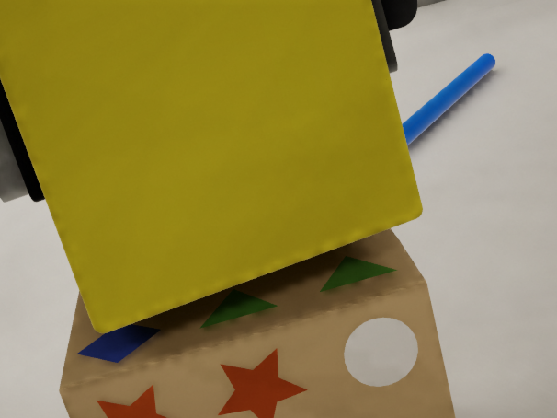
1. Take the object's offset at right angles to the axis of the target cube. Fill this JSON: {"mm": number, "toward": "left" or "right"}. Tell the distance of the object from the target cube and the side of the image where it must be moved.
{"mm": 1, "toward": "left"}

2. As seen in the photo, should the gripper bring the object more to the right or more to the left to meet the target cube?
It should bring it more to the left.

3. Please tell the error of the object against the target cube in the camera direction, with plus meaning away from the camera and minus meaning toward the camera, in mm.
-1 mm

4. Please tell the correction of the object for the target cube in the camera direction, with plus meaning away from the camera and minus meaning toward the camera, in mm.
+1 mm

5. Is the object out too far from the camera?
No

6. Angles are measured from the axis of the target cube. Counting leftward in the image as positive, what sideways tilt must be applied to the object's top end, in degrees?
-1.6°

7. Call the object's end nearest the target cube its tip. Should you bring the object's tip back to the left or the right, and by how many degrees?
The left, 1.6°

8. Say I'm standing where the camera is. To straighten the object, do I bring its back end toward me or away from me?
Toward

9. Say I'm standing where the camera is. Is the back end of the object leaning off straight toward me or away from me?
Away
